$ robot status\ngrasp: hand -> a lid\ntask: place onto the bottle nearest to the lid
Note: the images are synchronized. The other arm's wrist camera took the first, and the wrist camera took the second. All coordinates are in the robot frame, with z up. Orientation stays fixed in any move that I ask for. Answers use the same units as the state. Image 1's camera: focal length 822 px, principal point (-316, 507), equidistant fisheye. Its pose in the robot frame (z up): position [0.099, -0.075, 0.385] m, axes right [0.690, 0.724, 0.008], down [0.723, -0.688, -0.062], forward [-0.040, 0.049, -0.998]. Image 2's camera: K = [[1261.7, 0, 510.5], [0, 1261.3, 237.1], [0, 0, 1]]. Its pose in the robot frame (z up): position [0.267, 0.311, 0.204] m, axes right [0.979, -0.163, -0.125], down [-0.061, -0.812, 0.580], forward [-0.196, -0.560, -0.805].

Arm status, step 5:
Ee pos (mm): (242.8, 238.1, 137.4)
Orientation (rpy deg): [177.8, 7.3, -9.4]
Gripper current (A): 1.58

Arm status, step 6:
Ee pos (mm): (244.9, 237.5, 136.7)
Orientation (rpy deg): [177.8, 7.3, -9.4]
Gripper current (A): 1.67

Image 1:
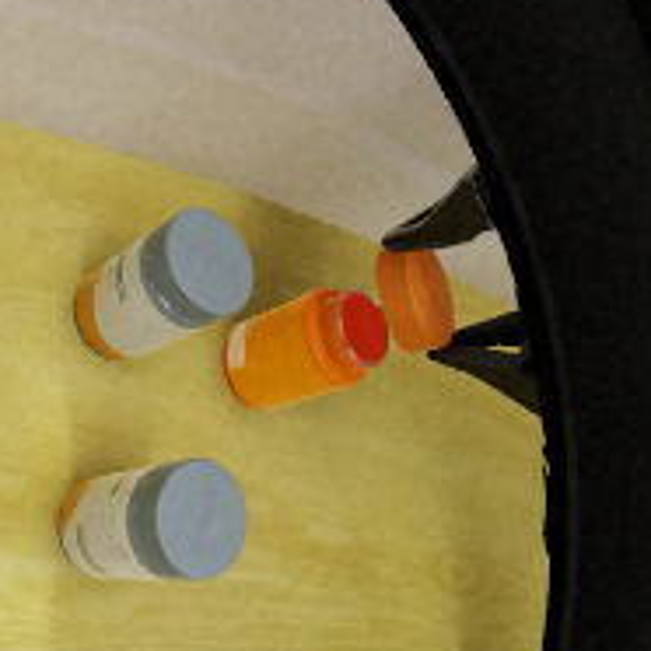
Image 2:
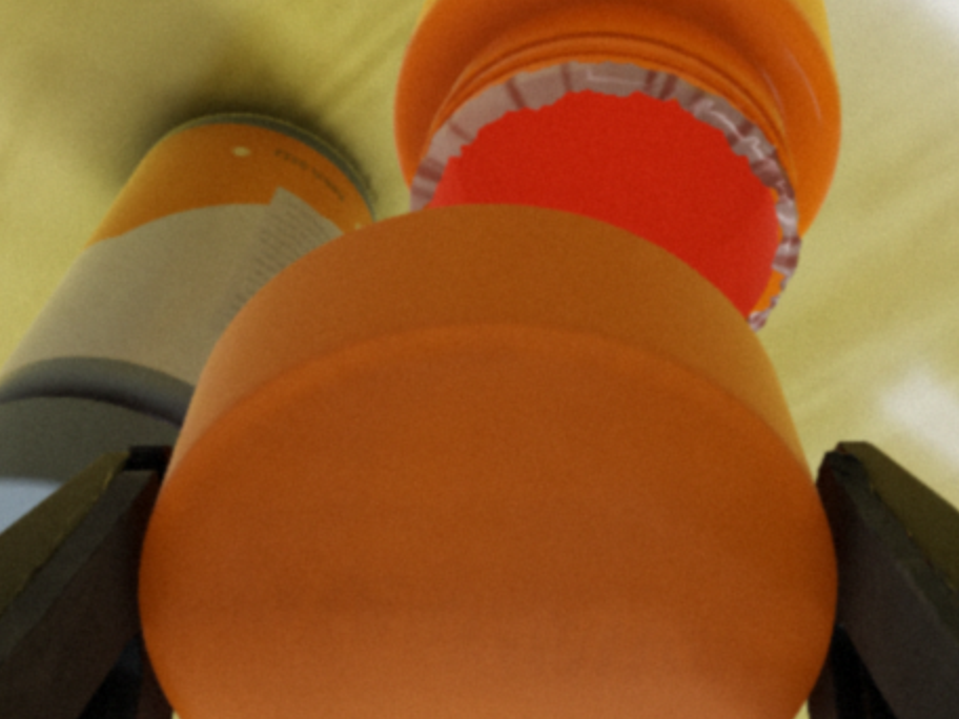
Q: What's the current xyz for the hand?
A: (244.9, 237.5, 136.7)

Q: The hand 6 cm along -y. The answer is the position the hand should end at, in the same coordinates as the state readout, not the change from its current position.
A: (244.9, 177.5, 136.7)

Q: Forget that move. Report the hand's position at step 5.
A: (242.8, 238.1, 137.4)
